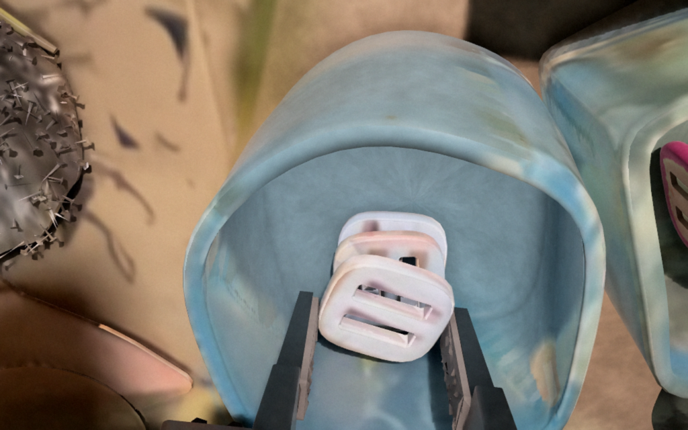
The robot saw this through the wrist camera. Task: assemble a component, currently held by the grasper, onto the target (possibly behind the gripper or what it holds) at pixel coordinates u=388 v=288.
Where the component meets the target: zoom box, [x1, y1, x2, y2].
[200, 150, 460, 410]
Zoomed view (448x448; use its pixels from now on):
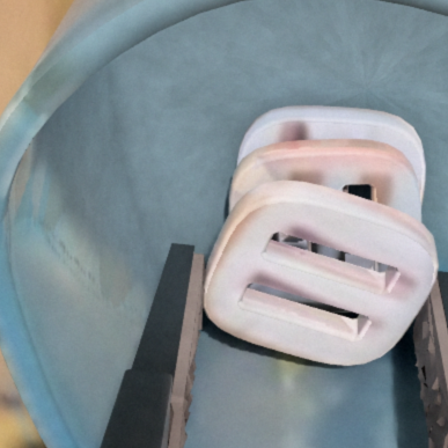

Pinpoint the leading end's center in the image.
(317, 266)

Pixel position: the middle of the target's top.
(324, 239)

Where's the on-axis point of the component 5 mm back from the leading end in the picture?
(317, 285)

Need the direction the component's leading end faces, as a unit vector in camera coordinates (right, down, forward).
[0.06, -0.57, 0.82]

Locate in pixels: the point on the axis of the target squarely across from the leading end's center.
(324, 279)

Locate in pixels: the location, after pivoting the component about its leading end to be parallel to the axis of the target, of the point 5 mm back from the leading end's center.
(317, 283)

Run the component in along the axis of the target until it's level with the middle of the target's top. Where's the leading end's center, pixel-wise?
(317, 226)

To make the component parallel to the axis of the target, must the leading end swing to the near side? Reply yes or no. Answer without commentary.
No

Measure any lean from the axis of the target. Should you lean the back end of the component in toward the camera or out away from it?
toward

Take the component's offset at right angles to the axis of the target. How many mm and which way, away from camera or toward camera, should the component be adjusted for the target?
3 mm away from the camera.

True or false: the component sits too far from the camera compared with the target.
False
